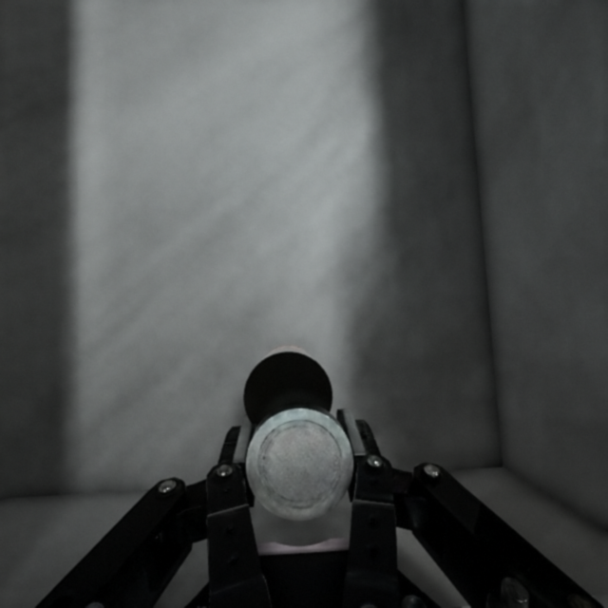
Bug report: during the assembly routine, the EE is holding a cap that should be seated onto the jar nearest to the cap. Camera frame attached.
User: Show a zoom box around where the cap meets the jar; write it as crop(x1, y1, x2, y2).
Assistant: crop(140, 260, 460, 580)
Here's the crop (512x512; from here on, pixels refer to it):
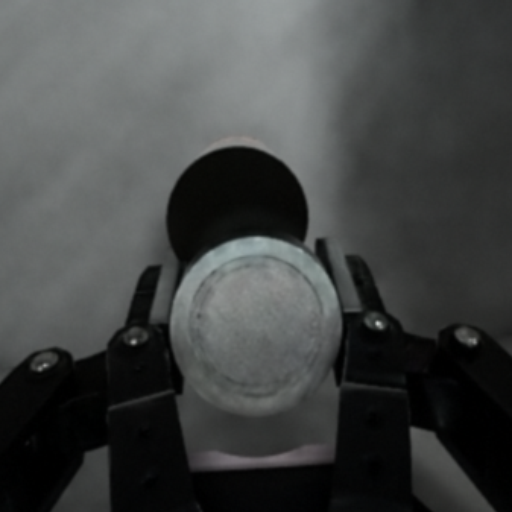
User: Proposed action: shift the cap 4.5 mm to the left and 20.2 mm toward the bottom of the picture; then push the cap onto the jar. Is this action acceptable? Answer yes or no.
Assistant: No. That move goes the wrong way. Move the cap 4.5 mm to the left and 20.2 mm toward the top of the picture. Then push it straight on.
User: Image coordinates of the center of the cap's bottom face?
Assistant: (255,307)
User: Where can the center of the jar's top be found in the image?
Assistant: (237,218)
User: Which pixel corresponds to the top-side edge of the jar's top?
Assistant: (238,145)
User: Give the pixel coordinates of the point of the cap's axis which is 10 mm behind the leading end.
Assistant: (256,321)
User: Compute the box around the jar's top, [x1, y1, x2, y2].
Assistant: [165, 145, 309, 292]
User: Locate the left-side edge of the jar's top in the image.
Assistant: (165,218)
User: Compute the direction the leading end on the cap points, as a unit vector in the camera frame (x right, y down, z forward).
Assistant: [-0.03, 0.09, 1.00]
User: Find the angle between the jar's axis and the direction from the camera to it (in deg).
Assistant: 10°
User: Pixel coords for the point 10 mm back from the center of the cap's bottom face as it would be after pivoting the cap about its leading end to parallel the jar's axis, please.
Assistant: (256,322)
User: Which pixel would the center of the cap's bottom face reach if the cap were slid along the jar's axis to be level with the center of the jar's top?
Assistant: (253,291)
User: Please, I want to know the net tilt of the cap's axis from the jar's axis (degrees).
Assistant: 1°
